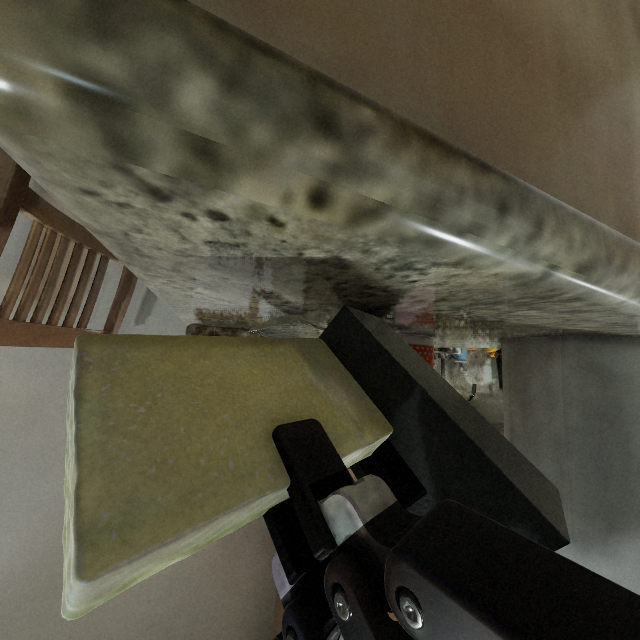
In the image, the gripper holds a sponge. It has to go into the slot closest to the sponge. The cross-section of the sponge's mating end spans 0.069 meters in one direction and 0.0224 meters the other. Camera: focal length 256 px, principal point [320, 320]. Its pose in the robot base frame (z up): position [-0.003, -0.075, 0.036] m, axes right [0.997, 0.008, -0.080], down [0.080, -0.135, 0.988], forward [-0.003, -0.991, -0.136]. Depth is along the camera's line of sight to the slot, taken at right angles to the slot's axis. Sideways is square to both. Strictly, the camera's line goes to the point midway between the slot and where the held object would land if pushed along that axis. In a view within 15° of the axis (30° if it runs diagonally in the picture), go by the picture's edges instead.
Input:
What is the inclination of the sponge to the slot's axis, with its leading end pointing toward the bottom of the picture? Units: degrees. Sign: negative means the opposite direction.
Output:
-3
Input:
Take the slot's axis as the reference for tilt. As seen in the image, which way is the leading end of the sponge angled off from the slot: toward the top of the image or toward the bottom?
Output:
top
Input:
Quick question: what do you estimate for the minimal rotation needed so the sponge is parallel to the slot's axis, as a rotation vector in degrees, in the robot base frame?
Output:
[-4, -3, -4]
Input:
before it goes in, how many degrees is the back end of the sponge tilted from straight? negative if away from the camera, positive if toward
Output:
-5°
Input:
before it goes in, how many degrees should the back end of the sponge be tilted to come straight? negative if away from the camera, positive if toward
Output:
+5°
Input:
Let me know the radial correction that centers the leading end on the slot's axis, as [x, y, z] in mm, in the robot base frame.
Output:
[6.4, 5.3, 29.4]
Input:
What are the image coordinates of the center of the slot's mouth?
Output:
[366, 442]
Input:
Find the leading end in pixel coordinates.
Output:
[344, 390]
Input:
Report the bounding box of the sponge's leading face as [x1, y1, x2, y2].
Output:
[306, 337, 396, 454]
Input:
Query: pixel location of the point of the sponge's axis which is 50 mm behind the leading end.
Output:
[274, 404]
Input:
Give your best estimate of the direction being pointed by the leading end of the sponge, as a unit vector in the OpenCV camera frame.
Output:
[0.69, 0.07, 0.72]
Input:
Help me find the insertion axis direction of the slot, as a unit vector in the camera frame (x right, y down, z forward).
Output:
[0.63, 0.16, 0.76]
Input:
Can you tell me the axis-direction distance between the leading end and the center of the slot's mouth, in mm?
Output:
14.5 mm
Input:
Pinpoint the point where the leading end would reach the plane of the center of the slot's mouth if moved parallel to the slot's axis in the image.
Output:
[357, 389]
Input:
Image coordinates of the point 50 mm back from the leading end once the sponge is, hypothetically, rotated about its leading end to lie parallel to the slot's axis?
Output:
[280, 396]
